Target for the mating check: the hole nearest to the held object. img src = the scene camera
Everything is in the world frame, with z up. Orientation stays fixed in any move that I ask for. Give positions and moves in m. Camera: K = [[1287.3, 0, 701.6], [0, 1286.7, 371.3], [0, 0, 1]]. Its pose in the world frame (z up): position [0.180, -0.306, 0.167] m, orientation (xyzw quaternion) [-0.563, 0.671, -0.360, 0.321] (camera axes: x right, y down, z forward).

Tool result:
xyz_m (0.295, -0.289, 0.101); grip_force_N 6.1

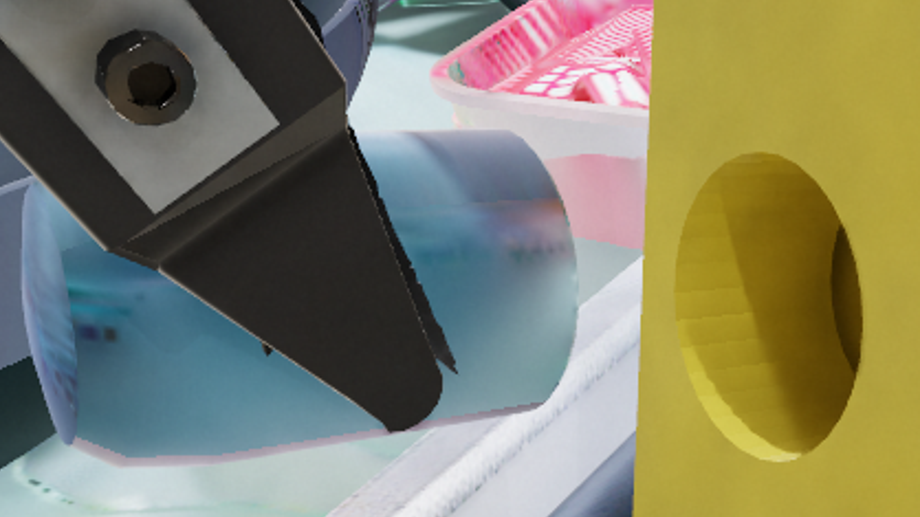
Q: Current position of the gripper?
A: (0.295, -0.289, 0.101)
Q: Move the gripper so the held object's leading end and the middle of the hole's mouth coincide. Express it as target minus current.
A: (0.002, -0.027, -0.009)
